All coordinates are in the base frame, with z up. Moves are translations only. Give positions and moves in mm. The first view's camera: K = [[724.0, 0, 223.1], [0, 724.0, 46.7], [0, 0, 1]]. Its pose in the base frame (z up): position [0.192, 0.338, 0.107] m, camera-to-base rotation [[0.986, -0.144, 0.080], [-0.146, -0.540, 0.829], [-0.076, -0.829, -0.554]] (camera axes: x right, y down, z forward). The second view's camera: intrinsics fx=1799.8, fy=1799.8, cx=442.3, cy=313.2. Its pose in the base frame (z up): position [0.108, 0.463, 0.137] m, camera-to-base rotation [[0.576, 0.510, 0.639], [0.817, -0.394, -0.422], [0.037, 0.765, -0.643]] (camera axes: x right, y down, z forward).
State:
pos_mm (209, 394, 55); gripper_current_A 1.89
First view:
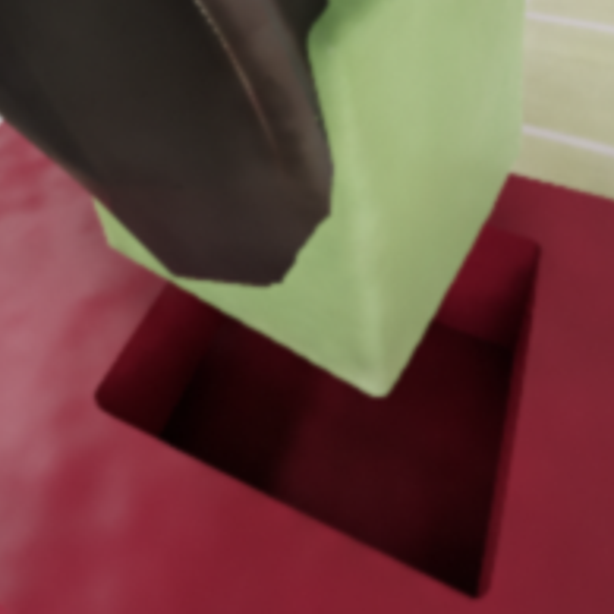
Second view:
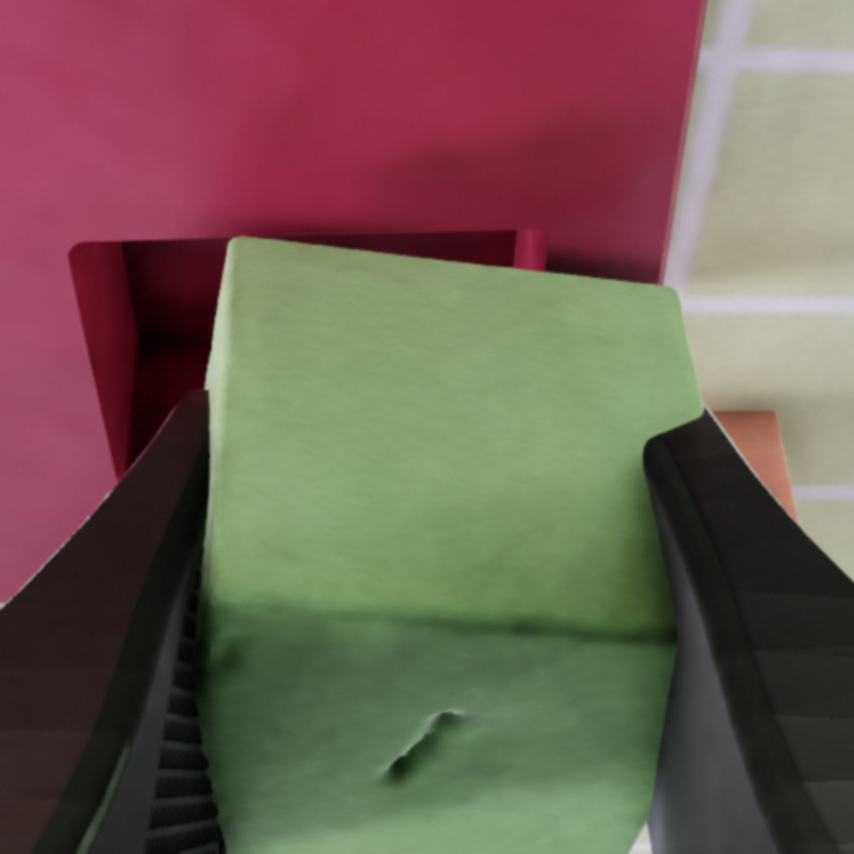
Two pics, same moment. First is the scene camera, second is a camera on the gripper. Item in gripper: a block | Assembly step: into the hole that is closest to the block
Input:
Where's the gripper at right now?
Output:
(209, 394, 55)

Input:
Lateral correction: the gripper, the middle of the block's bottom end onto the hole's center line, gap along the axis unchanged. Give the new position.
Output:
(208, 384, 55)
